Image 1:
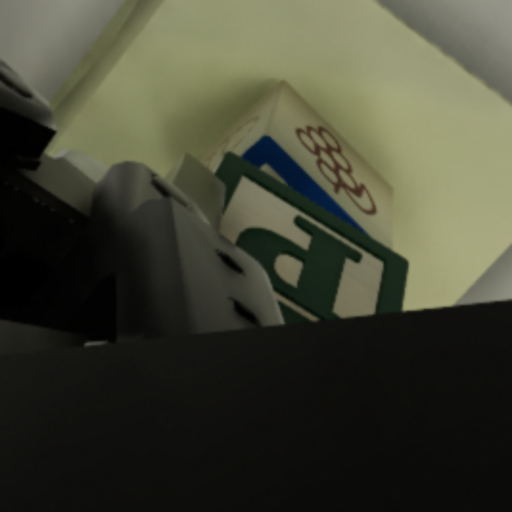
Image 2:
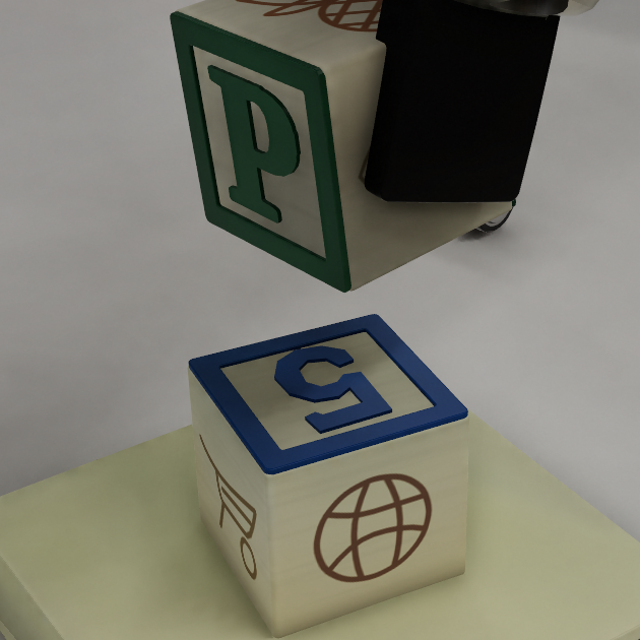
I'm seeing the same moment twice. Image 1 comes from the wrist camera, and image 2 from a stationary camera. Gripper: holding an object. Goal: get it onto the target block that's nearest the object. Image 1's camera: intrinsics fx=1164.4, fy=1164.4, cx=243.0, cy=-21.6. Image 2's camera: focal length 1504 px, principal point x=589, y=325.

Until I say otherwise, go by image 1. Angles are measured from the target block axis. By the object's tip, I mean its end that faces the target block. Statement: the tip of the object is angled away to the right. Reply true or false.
true
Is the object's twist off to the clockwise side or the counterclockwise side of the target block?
counterclockwise
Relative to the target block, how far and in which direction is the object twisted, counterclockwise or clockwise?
It's twisted 15° counterclockwise.
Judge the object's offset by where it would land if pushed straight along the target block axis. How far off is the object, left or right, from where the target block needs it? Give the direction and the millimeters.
1.2 mm right
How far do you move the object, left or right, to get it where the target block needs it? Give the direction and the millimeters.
1.2 mm left
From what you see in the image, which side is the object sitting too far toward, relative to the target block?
The right
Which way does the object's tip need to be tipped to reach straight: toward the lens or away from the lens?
Away from the lens, by 3°.
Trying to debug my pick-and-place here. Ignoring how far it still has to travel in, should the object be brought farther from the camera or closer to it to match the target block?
Farther
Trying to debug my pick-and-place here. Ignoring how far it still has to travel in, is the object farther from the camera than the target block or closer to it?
Closer
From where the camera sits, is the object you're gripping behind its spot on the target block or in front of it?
In front
